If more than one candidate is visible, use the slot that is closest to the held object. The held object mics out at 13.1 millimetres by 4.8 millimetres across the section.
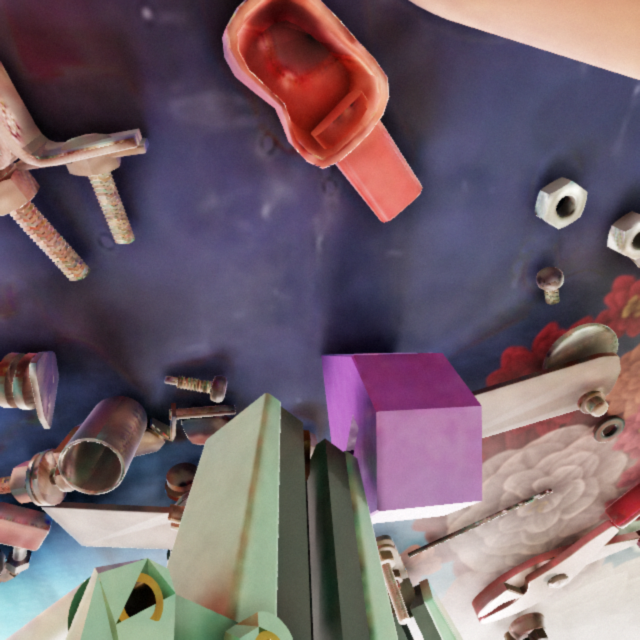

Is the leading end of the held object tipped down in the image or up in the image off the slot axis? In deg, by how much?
down, 0.2°
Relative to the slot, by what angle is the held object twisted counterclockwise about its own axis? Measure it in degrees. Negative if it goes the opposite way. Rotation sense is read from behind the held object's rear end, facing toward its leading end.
4.1
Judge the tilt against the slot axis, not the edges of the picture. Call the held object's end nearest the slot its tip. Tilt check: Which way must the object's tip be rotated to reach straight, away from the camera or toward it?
The tip must be rotated 6.0° away from the camera.
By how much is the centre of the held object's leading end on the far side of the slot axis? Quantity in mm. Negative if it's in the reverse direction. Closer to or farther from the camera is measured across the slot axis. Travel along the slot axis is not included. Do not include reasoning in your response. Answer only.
-8.4
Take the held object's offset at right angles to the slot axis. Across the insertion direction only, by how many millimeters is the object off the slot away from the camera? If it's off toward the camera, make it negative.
-8.4 mm
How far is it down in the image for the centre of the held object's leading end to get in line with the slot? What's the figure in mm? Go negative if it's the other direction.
-3.1
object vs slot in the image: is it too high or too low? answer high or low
low
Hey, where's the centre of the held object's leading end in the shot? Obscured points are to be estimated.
(309, 455)
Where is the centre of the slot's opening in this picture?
(351, 440)
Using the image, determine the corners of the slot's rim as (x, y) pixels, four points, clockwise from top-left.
(352, 413), (358, 428), (351, 467), (345, 451)
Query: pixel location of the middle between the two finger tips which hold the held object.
(283, 459)
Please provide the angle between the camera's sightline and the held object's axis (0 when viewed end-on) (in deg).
84.6°
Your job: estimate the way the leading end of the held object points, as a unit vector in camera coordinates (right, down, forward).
[0.99, -0.03, 0.13]
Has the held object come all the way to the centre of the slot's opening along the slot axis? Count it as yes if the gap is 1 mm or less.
no
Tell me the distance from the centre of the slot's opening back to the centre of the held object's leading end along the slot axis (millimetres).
13.8 mm
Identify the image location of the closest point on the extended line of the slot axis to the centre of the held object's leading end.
(302, 443)
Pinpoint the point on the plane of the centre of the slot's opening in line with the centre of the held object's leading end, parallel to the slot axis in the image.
(362, 452)
